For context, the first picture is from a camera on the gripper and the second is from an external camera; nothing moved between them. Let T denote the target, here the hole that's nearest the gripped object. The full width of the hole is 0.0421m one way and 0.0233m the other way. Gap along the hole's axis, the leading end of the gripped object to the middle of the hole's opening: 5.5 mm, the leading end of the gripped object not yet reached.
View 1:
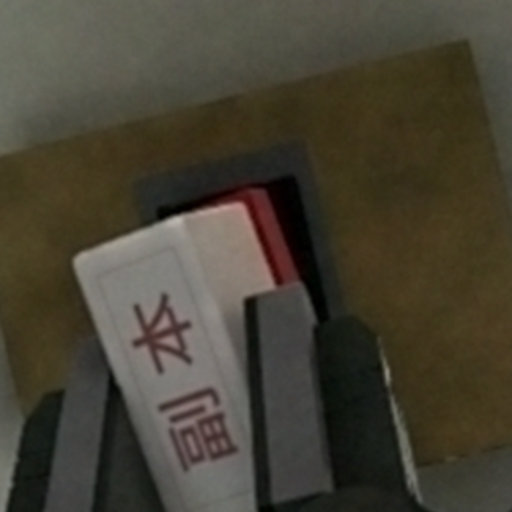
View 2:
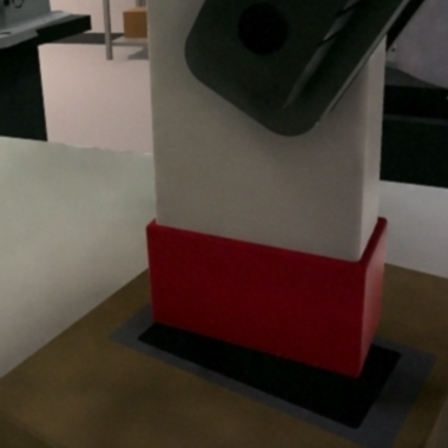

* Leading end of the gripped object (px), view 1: (252, 319)
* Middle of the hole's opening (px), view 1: (255, 317)
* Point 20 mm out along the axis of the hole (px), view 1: (243, 331)
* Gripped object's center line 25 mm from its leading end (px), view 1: (230, 338)
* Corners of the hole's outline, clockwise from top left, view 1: (154, 206), (295, 172), (355, 428), (215, 459)
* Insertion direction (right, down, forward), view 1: [0.12, -0.03, 0.99]
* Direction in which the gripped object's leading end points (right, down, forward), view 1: [0.16, -0.04, 0.99]
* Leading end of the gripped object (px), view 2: (262, 320)
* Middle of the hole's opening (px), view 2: (263, 346)
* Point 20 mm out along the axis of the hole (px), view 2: (265, 251)
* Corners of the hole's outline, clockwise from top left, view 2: (135, 339), (196, 286), (402, 353), (357, 430)
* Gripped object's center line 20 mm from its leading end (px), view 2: (262, 224)
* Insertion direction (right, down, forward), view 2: [0.09, 0.93, 0.35]
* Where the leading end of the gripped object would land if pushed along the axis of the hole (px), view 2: (262, 345)
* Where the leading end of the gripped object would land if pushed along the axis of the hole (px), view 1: (255, 316)
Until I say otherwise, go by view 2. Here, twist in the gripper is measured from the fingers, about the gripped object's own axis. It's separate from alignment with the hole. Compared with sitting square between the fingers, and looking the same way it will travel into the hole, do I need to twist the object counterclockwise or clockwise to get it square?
clockwise
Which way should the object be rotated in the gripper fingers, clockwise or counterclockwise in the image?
Clockwise
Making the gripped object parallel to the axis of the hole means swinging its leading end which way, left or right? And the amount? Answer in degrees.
1° left
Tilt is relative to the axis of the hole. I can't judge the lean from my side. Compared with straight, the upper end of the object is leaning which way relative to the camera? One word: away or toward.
toward
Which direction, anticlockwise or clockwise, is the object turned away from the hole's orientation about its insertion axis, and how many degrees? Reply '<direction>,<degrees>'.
anticlockwise,7
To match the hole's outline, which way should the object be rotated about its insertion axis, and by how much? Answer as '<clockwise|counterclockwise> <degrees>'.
clockwise 7
